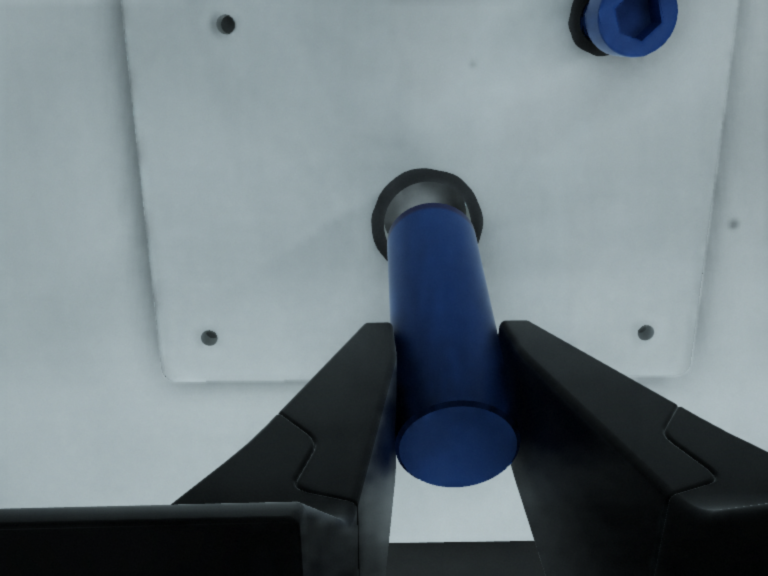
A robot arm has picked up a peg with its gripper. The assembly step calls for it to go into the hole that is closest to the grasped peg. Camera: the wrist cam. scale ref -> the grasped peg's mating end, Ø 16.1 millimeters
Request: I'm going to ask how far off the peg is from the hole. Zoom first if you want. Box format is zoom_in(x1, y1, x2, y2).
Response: zoom_in(270, 120, 670, 520)
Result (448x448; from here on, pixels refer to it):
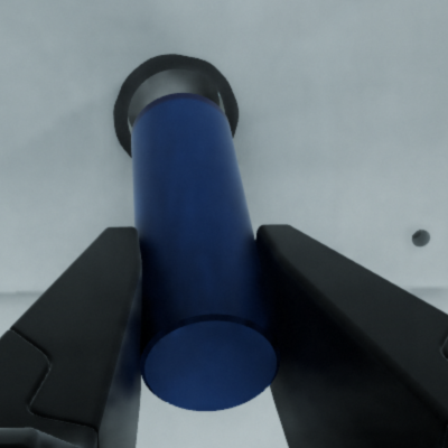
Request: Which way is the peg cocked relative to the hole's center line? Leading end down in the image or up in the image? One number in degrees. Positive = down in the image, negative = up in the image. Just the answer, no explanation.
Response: -17
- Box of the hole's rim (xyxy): [128, 69, 225, 164]
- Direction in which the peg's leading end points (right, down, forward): [-0.02, -0.58, 0.81]
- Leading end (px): (180, 134)
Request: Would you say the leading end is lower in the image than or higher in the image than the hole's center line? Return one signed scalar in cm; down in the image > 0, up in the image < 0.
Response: -0.01
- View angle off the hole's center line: 14°
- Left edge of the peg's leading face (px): (130, 134)
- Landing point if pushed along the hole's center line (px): (175, 117)
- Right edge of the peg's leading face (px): (230, 134)
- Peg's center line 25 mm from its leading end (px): (193, 230)
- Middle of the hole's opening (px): (176, 117)
